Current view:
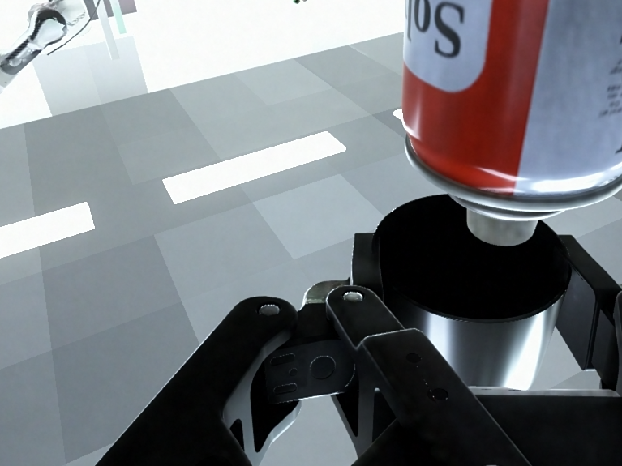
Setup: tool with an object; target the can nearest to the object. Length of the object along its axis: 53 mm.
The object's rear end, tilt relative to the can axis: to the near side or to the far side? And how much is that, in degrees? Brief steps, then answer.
Leading end at (467, 248)
30 mm back along its center line: (456, 322)
If it were straight, that would be at (458, 323)
The difference has a component of 0.5 px to the far side
At about 2.42 px/mm, that's 0.5 / 2.42 = 0.2 mm
Its rear end leans asin(0.2 / 30) = 0° that way
=> 0 deg
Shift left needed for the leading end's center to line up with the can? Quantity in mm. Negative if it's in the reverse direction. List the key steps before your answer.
Leading end at (467, 248), can at (499, 227)
Gap along the axis ≈ 8.8 mm
Pushed straight on, it lands at (471, 223)
Its miss has a component of 29.0 px left
Scale that way ≈ 4.0 px/mm
Offset = 29.0 / 4.0 = 7.2 mm
=> -7.2
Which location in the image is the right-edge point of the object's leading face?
(572, 266)
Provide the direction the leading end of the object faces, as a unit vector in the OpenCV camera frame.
[-0.05, -0.80, -0.59]
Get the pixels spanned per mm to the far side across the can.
2.3
